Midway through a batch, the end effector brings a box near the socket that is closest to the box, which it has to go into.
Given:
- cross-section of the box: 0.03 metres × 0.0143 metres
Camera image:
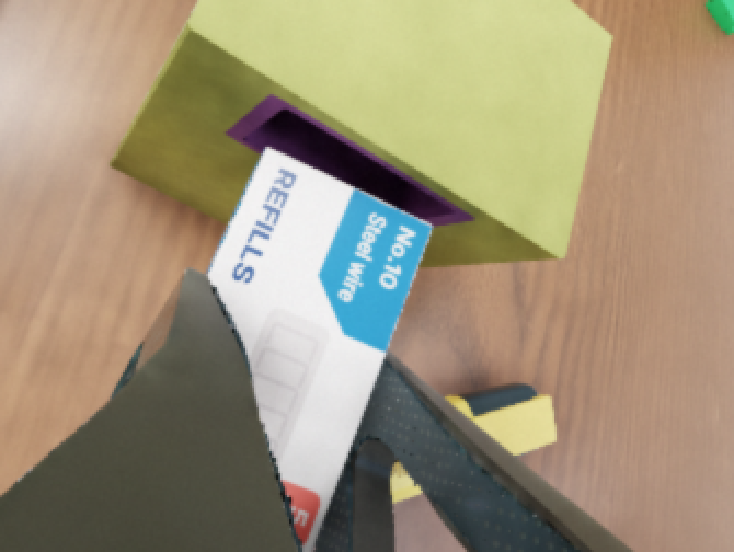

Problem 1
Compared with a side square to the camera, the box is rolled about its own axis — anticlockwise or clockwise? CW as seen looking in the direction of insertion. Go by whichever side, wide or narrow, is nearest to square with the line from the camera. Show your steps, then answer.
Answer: Across its leading end, its midline runs from (260, 155) to (417, 229)
Square to the camera, that would run from (260, 159) to (423, 227)
So it's rolled about 11° clockwise
Answer: Clockwise
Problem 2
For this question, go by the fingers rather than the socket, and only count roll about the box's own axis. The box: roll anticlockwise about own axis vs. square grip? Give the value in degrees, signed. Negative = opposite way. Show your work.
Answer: Across its leading end, its midline runs from (260, 155) to (417, 229)
Square in the fingers, that would run from (265, 151) to (409, 230)
So it's rolled about 12° anticlockwise
Answer: 12
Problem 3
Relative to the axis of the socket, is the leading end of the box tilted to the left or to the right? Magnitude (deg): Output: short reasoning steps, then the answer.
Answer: Leading end at (340, 193)
30 mm back along its center line: (269, 361)
If it were straight, that would be at (276, 364)
The difference has a component of 7.0 px to the left
At about 6.44 px/mm, that's 7.0 / 6.44 = 1.1 mm
Its back end leans asin(1.1 / 30) = 2° that way, so its leading end points to the right
Answer: 2° right
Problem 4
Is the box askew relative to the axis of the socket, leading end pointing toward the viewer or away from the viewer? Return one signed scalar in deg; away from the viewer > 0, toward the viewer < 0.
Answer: -6
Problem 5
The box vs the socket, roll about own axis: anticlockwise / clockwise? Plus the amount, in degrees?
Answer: 13° anticlockwise
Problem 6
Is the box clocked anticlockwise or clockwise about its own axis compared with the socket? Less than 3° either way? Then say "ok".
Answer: Anticlockwise
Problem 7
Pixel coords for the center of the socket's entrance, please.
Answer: (347, 174)
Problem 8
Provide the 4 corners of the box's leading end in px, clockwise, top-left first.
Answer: (266, 144), (435, 225), (401, 233), (255, 164)
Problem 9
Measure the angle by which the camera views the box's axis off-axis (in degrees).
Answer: 75
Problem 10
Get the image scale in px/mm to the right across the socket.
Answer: 5.8
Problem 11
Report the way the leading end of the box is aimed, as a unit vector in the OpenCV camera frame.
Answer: [0.39, -0.89, 0.22]
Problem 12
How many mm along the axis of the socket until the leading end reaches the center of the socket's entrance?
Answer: 3.7 mm
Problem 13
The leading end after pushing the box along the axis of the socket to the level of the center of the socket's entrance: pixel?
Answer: (347, 174)
